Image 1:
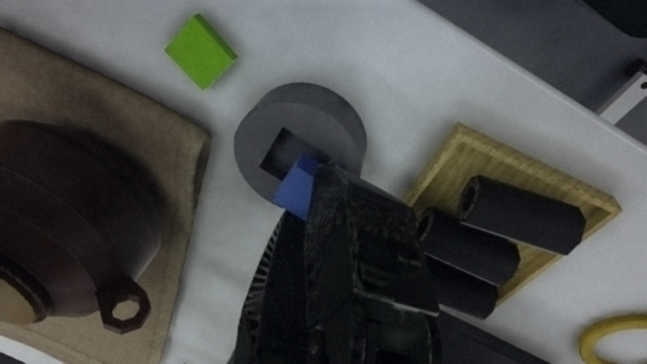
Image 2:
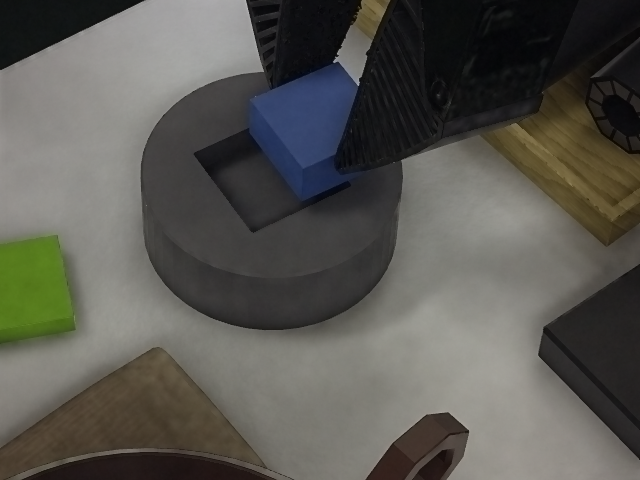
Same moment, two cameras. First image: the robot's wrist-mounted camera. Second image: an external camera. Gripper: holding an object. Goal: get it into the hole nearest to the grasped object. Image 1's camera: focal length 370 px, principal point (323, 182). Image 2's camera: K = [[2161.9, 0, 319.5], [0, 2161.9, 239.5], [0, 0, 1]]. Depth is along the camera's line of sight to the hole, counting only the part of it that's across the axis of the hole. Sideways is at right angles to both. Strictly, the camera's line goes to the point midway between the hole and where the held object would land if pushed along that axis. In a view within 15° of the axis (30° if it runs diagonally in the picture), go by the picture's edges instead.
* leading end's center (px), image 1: (312, 182)
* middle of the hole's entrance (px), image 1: (295, 163)
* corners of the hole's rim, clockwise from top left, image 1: (282, 126), (334, 159), (306, 195), (258, 167)
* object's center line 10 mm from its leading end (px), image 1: (307, 195)
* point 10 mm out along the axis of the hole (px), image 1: (289, 175)
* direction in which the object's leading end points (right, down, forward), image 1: [0.20, -0.57, 0.80]
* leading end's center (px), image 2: (319, 147)
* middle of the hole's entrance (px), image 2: (272, 169)
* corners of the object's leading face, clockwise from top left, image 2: (248, 132), (336, 94), (390, 162), (301, 202)
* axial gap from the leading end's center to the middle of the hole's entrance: 3.2 mm
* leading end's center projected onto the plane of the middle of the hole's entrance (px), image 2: (318, 155)
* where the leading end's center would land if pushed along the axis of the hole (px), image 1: (314, 179)
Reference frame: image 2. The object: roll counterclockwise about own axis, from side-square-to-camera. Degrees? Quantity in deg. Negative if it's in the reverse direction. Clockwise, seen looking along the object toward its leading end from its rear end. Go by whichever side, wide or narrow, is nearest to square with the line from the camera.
+33.4
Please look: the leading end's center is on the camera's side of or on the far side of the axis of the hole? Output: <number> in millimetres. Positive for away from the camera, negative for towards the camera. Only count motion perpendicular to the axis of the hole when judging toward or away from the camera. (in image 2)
+4.7
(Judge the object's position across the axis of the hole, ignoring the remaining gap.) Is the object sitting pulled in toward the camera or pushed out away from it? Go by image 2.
Pushed out away from the camera, 4.7 mm.
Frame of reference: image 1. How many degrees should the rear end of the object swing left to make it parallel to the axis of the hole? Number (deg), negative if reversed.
+0.5
